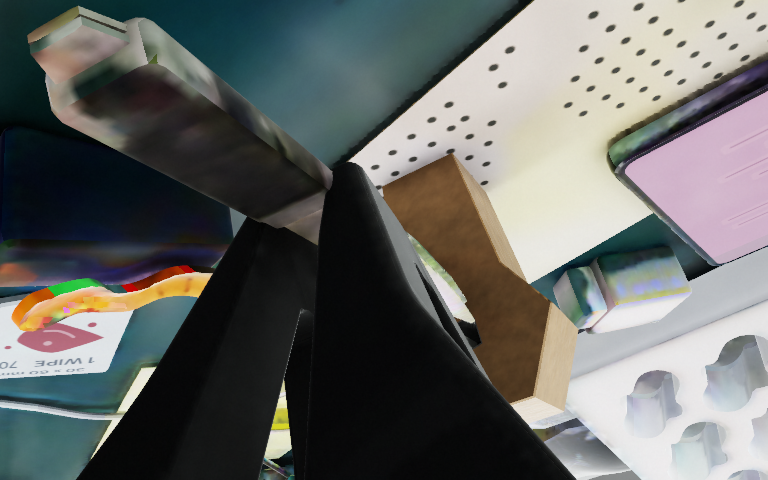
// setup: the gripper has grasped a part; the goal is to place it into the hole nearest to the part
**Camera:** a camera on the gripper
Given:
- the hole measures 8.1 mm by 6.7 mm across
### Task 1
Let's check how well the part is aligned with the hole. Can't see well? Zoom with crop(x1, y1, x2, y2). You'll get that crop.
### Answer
crop(400, 250, 540, 390)
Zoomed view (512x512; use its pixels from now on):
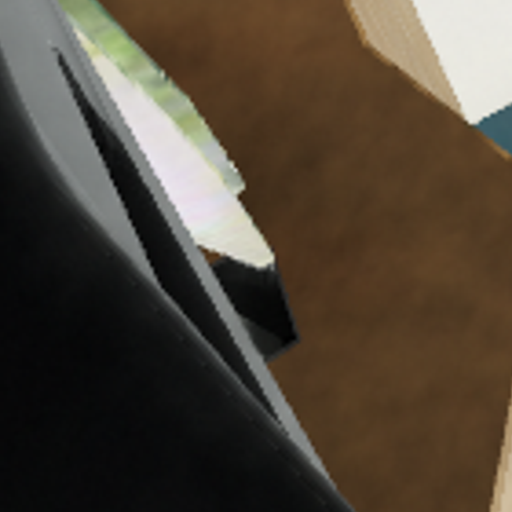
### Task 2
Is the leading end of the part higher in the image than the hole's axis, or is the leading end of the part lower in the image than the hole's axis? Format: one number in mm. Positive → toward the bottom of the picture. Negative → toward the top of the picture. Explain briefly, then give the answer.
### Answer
Leading end at (250, 222), hole at (241, 311)
Gap along the axis ≈ 9.1 mm
Pushed straight in, it lands at (293, 252)
Its miss has a component of 53.4 px toward the top of the picture
Scale that way ≈ 13.36 px/mm
Offset = 53.4 / 13.36 = 4.0 mm
Answer: -4.0
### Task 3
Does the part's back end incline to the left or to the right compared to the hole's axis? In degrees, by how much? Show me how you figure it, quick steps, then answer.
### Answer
Leading end at (250, 222)
20 mm back along its center line: (189, 181)
If it were straight, that would be at (141, 148)
The difference has a component of 44.7 px to the right
At about 14.9 px/mm, that's 44.7 / 14.9 = 3.0 mm
Its back end leans asin(3.0 / 20) = 9° that way, so its leading end points to the left
Answer: Right, 9°
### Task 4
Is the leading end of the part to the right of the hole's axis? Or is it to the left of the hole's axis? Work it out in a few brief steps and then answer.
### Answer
Leading end at (250, 222), hole at (241, 311)
Gap along the axis ≈ 9.1 mm
Pushed straight in, it lands at (293, 252)
Its miss has a component of 54.4 px to the right
Scale that way ≈ 13.02 px/mm
Offset = 54.4 / 13.02 = 4.2 mm
Answer: Right
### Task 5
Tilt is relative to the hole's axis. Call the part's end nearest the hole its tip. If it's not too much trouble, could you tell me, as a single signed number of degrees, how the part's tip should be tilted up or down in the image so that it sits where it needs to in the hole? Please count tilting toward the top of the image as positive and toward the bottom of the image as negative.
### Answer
-7°
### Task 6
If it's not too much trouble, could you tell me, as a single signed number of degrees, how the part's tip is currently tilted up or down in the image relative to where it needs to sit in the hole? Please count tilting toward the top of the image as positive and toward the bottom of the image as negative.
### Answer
+7°
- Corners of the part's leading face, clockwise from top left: (224, 185), (243, 177), (276, 260), (257, 268)
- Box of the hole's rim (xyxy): [187, 252, 296, 370]
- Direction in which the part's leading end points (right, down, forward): [0.30, 0.23, 0.93]
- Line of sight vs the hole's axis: 23°
